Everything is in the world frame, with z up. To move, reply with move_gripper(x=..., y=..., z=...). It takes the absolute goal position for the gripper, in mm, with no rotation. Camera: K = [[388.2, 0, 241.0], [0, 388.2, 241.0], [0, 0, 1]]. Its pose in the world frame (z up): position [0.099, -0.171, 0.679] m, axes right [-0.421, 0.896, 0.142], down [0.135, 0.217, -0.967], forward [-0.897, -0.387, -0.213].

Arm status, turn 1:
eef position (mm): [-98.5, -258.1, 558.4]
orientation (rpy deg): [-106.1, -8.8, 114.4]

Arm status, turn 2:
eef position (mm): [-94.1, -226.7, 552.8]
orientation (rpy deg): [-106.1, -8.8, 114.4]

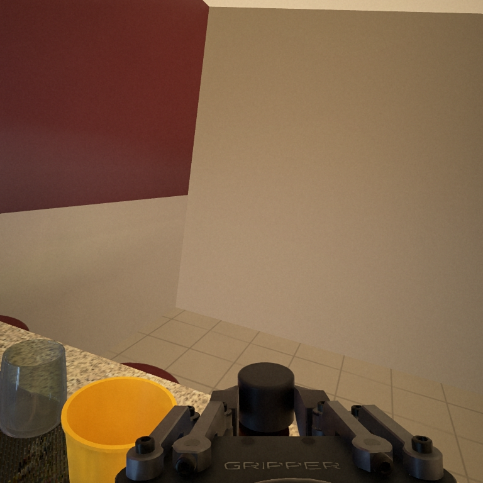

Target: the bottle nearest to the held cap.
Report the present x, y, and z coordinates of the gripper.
[-94.1, -226.7, 552.8]
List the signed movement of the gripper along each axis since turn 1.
[4.4, 31.4, -5.6]
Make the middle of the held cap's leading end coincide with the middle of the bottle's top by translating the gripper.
move_gripper(x=-89.6, y=-225.4, z=549.6)
